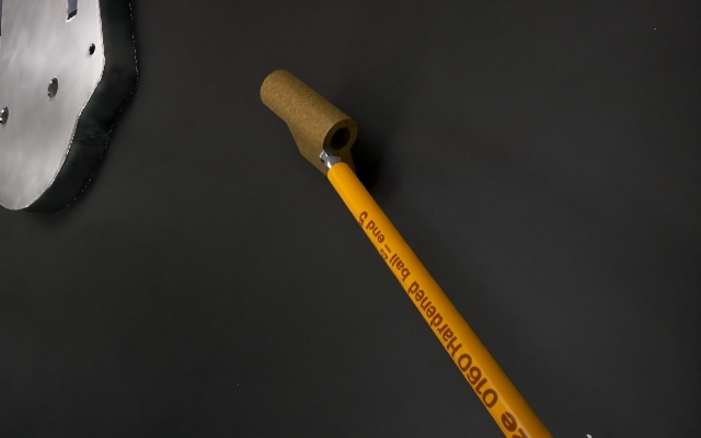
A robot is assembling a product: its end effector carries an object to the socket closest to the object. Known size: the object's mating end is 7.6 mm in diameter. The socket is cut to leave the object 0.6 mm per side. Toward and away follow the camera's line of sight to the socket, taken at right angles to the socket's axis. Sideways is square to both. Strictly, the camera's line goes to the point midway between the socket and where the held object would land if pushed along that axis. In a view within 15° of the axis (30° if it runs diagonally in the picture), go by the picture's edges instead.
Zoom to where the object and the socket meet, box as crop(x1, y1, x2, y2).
crop(270, 90, 400, 220)
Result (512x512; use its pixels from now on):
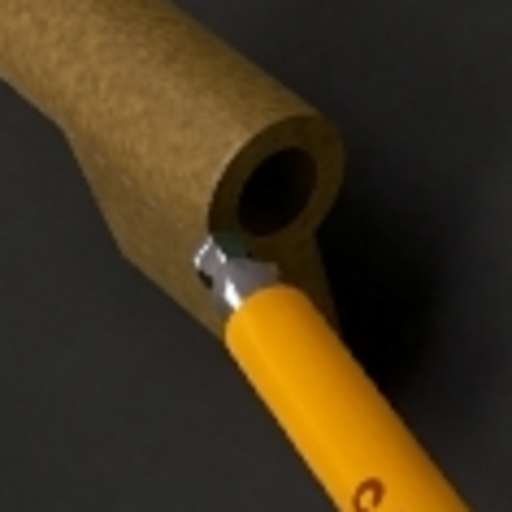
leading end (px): (213,248)
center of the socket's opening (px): (277,192)
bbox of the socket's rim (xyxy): [236, 147, 317, 236]
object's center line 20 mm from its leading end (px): (313,385)
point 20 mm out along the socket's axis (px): (427,311)
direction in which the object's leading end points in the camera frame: [-0.42, -0.61, 0.67]
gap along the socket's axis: 3.0 mm
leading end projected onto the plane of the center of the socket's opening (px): (192,230)
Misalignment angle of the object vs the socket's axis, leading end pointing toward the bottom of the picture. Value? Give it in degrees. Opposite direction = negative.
-9.0
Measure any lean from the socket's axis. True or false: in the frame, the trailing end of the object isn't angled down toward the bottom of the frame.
False
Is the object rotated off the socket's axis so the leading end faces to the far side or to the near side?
far side
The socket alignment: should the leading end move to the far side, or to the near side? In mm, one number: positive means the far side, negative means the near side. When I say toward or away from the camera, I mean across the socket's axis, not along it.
5.6
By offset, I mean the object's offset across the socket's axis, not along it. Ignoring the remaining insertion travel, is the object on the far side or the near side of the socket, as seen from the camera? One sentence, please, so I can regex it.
It is on the near side.
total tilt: 13.8 degrees
